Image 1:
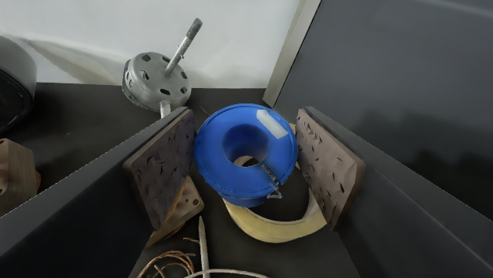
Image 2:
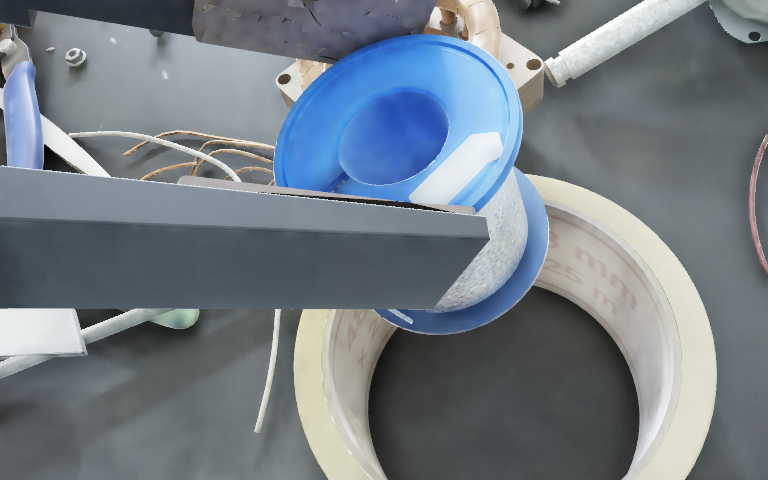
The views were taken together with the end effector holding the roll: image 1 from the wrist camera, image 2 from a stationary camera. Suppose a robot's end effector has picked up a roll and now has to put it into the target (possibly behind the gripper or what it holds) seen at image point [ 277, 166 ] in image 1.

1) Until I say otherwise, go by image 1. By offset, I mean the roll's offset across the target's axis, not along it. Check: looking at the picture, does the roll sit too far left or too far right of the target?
Too far left
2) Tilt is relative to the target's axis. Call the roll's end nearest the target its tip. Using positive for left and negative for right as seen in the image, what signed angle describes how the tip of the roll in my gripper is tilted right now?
2°
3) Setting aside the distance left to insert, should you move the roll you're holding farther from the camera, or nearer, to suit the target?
Farther
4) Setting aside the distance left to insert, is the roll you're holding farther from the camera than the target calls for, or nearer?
Nearer
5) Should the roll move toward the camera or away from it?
away
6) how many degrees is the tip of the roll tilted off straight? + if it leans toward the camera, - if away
-8°
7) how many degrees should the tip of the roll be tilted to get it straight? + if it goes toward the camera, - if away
+8°
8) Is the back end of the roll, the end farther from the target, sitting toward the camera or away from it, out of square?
Toward the camera
